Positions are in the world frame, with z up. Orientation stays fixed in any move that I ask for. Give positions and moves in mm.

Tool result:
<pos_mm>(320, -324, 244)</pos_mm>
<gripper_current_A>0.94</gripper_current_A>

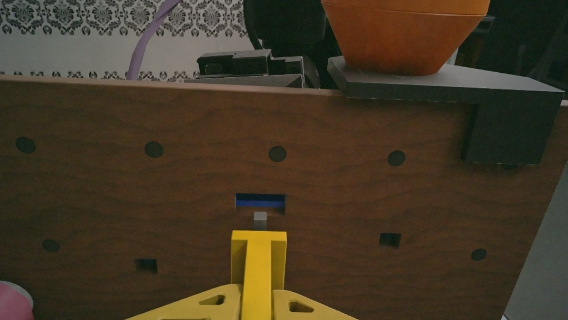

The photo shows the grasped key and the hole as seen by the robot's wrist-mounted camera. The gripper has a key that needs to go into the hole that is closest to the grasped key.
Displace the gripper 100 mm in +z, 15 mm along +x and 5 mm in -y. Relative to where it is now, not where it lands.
(15, -5, 100)
